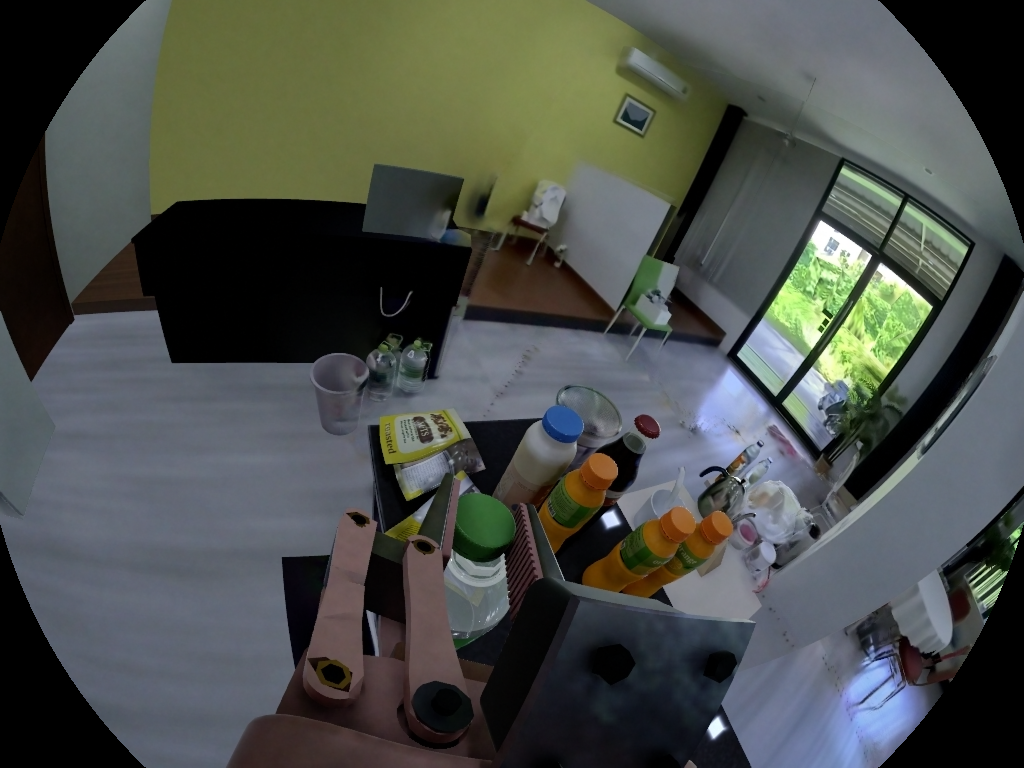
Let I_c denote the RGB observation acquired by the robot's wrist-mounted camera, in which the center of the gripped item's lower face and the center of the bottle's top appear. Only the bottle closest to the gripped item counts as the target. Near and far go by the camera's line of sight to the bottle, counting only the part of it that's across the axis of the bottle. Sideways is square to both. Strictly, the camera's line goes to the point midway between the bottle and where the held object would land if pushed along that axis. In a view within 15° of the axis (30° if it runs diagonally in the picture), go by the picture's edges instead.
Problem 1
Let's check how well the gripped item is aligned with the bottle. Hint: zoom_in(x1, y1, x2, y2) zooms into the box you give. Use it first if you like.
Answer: zoom_in(410, 480, 530, 600)
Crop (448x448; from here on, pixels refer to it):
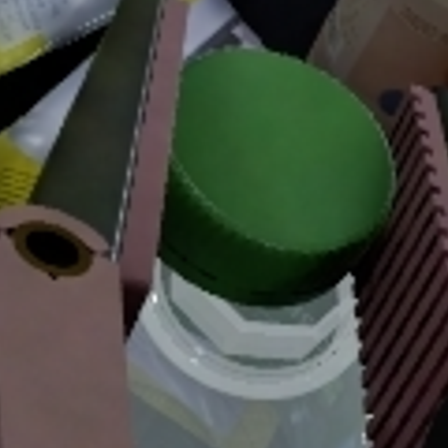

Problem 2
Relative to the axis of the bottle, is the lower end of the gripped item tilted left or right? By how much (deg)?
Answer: Left, 1°

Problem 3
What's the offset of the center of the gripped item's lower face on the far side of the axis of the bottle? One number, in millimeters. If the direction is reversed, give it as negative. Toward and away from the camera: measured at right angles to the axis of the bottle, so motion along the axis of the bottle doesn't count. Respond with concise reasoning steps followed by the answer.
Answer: Lower end at (244, 200), bottle at (277, 249)
Gap along the axis ≈ 5.3 mm
Pushed straight on, it lands at (233, 218)
Its miss has a component of 3.2 px away from the camera
Scale that way ≈ 7.32 px/mm
Offset = 3.2 / 7.32 = 0.4 mm
=> 0.4

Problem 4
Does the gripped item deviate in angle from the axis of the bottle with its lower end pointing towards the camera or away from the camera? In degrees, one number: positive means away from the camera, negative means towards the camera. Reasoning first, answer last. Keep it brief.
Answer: Lower end at (244, 200)
10 mm back along its center line: (276, 151)
If it were straight, that would be at (266, 162)
The difference has a component of 15.3 px away from the camera
At about 7.68 px/mm, that's 15.3 / 7.68 = 2.0 mm
Its top leans asin(2.0 / 10) = 12° that way, so its lower end points towards the camera
=> -12

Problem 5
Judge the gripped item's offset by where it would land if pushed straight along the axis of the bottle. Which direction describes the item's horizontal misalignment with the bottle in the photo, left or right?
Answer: Left

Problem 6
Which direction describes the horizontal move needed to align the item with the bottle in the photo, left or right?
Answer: Right

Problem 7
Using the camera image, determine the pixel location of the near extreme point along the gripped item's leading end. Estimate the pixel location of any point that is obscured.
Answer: (190, 284)

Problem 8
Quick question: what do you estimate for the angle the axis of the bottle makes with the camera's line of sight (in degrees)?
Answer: 28°

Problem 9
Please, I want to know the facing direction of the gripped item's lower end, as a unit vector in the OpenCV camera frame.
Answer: [-0.41, 0.80, 0.44]

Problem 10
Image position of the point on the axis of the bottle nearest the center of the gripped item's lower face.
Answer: (289, 231)
